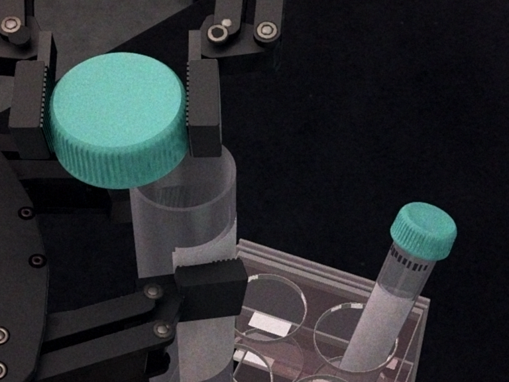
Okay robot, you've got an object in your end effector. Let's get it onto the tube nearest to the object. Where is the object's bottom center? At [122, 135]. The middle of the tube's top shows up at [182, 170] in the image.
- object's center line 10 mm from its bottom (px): [118, 108]
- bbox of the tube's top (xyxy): [128, 131, 236, 211]
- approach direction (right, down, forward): [-0.01, 0.67, 0.74]
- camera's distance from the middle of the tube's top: 31.7 cm
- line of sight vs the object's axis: 41°
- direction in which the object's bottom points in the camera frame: [0.01, 0.62, 0.78]
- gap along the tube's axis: 15 mm
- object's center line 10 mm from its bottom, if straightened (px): [119, 107]
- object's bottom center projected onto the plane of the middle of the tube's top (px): [127, 177]
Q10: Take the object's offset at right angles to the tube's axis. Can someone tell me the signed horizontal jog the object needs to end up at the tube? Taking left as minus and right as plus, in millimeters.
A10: +14 mm
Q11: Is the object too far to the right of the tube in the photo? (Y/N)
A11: N
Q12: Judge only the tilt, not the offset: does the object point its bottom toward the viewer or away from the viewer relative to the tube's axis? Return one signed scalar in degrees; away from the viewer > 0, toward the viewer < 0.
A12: 3
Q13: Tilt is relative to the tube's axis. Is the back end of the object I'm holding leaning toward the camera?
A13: Yes.
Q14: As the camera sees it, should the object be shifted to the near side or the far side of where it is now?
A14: the far side
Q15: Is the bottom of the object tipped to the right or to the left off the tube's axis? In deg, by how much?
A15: right, 1°
